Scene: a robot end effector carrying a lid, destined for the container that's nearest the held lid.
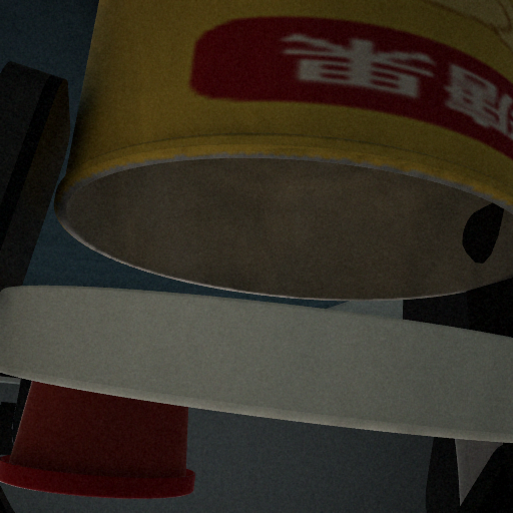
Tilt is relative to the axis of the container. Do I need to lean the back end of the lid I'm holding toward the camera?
Yes.
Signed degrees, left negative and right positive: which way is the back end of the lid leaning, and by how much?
-2°
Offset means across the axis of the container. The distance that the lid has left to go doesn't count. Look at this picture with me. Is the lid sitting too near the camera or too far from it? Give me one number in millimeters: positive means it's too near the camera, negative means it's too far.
+4.8 mm
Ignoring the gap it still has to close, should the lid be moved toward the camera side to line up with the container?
No
